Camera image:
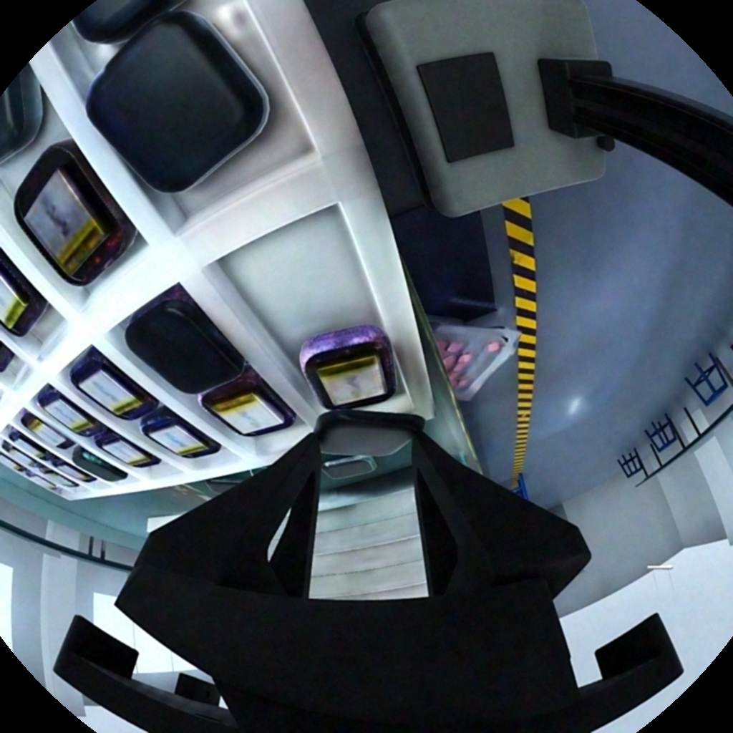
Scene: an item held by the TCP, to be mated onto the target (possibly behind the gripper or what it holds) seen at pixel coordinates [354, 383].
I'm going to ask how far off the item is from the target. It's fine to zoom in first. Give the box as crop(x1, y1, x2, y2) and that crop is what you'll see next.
crop(250, 290, 450, 490)
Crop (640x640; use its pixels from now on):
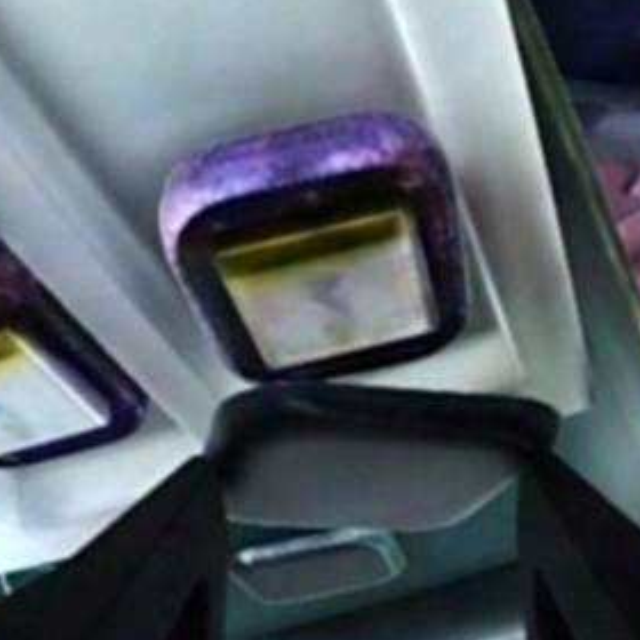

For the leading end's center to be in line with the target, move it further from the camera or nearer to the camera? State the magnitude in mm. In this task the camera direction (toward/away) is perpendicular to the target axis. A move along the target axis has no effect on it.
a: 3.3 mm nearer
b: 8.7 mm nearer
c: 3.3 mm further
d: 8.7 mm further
c

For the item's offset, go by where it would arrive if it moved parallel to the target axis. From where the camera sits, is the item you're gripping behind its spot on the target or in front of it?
In front

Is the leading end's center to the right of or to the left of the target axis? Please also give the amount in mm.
Right, 0.5 mm

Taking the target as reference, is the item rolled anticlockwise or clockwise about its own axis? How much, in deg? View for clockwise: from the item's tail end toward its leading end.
Clockwise, 24.3 degrees

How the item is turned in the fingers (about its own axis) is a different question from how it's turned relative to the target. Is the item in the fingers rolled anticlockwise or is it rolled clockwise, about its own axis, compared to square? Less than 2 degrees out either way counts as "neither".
Clockwise

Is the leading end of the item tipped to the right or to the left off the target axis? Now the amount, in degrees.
Right, 8.0 degrees

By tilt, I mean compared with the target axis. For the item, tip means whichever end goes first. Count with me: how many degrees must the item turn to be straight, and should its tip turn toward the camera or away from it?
9.6 degrees, away from the camera.

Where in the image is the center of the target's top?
(333, 299)

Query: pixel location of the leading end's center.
(363, 458)

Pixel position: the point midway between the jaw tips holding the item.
(370, 493)

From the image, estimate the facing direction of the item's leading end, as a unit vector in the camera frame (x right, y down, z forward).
[-0.02, -0.86, 0.50]

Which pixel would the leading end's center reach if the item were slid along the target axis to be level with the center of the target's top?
(334, 284)
